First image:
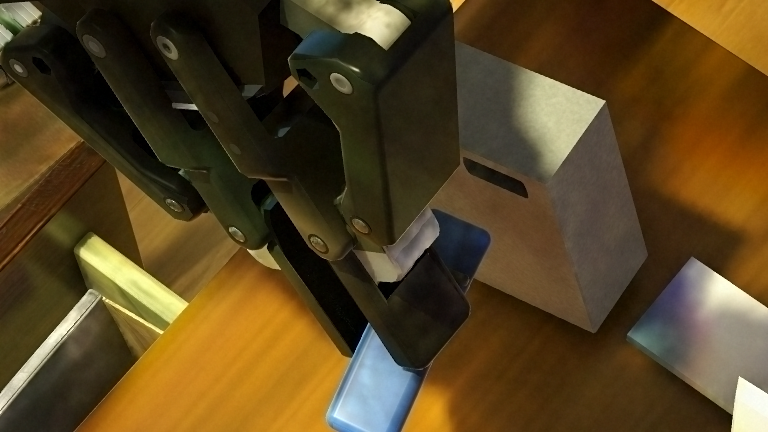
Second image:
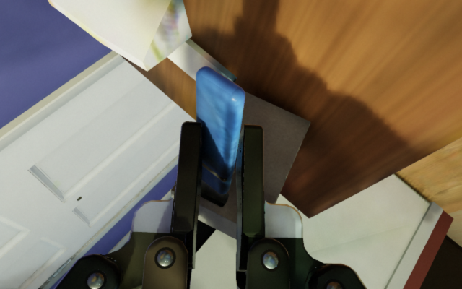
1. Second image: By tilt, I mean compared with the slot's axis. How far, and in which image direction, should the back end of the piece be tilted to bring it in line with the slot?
2° to the right

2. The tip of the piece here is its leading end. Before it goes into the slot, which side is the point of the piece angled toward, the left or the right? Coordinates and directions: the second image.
It's angled toward the right.

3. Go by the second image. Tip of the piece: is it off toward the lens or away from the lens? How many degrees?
Toward the lens, 10°

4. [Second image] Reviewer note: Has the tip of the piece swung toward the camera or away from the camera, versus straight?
The tip has swung 10° toward the camera.

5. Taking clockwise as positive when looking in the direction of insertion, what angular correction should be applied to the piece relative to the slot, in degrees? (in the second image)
-15°
